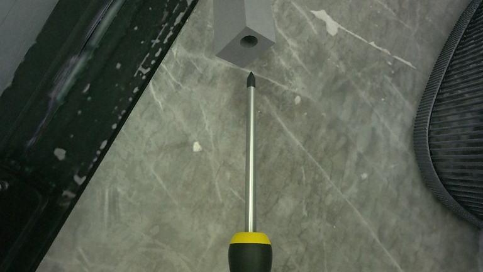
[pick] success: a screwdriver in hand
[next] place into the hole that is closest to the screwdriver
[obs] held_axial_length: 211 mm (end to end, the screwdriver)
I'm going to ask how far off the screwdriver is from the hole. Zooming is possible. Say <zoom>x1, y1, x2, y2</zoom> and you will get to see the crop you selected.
<zoom>200, 10, 300, 110</zoom>
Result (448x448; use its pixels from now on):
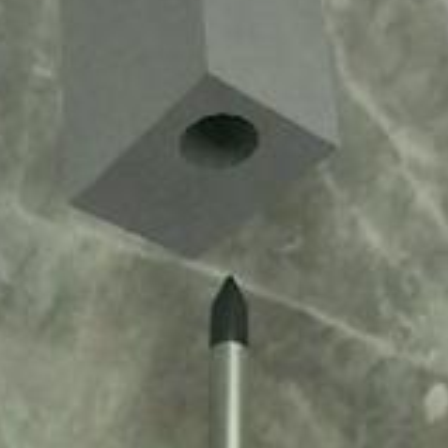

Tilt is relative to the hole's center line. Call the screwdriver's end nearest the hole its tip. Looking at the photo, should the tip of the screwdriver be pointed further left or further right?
It should be pointed further left.

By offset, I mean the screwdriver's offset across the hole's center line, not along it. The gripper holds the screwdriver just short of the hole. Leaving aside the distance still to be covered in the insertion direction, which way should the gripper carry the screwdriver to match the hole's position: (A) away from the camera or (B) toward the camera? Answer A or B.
B

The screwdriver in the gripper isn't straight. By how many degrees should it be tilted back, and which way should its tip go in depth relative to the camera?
5°, tip toward the camera

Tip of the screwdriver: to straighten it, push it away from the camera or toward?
Toward

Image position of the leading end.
(229, 277)

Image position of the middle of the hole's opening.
(219, 142)

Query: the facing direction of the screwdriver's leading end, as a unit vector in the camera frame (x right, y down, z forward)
[0.02, -0.90, 0.44]

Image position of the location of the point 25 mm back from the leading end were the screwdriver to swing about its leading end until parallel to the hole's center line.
(243, 426)

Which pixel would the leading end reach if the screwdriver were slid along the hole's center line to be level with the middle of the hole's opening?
(220, 172)
